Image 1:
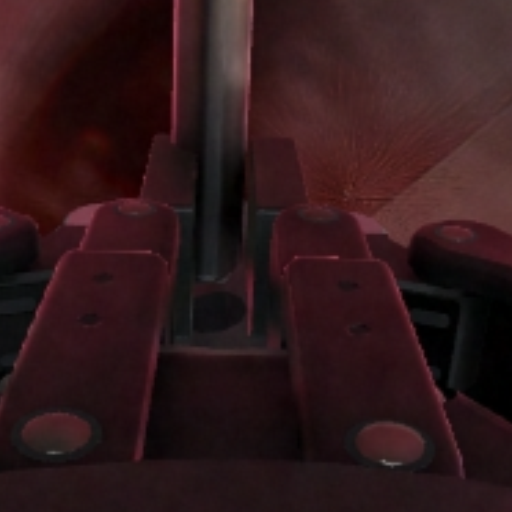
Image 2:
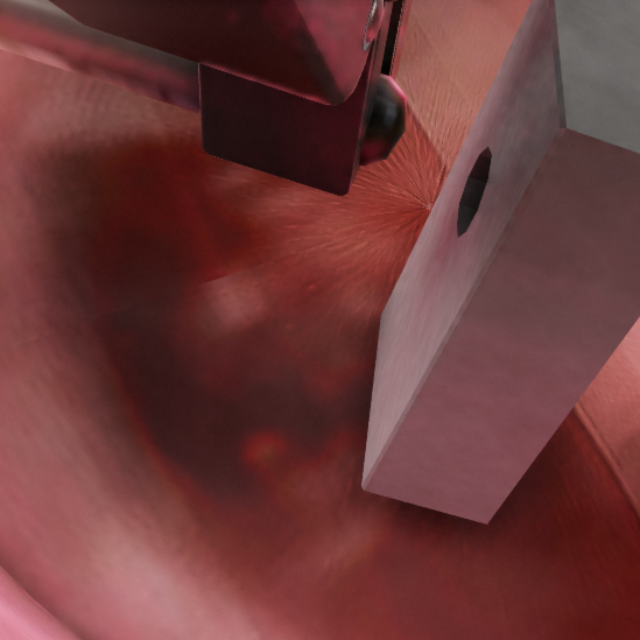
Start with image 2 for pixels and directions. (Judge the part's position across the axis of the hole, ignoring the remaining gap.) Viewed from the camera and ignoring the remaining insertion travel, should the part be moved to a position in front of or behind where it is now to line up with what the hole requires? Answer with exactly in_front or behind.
behind
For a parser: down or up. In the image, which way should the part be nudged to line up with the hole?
down
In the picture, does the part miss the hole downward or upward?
It misses upward in the picture.
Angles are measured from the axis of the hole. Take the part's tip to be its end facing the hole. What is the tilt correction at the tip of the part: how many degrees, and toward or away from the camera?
13° away from the camera
